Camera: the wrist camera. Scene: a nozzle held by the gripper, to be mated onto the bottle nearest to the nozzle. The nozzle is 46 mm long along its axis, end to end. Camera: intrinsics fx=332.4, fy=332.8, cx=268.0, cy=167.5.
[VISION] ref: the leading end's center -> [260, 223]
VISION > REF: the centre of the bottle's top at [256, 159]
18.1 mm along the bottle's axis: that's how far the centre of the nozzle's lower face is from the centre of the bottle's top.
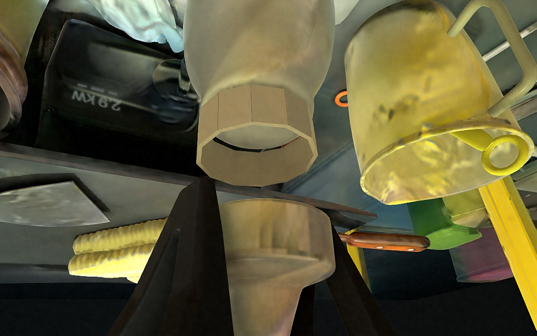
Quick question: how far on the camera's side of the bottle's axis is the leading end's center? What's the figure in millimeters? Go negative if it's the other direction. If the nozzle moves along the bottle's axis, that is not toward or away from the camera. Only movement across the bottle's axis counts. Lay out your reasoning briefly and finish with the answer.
Leading end at [260, 223], bottle at [256, 159]
Gap along the axis ≈ 18.1 mm
Pushed straight on, it lands at [258, 174]
Its miss has a component of 15.1 px farther from the camera
Scale that way ≈ 1.5 px/mm
Offset = 15.1 / 1.5 = 10.1 mm
=> -10.1
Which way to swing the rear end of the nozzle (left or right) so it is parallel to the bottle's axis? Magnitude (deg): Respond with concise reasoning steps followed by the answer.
Leading end at [260, 223]
30 mm back along its center line: [266, 326]
If it were straight, that would be at [265, 327]
The difference has a component of 0.3 px right
At about 3.63 px/mm, that's 0.3 / 3.63 = 0.1 mm
Its rear end leans asin(0.1 / 30) = 0° that way
=> 0 degrees
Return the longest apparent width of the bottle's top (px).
120
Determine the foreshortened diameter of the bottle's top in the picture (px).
63
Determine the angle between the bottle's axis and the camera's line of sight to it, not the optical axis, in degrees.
59
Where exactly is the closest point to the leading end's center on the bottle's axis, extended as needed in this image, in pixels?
[259, 211]
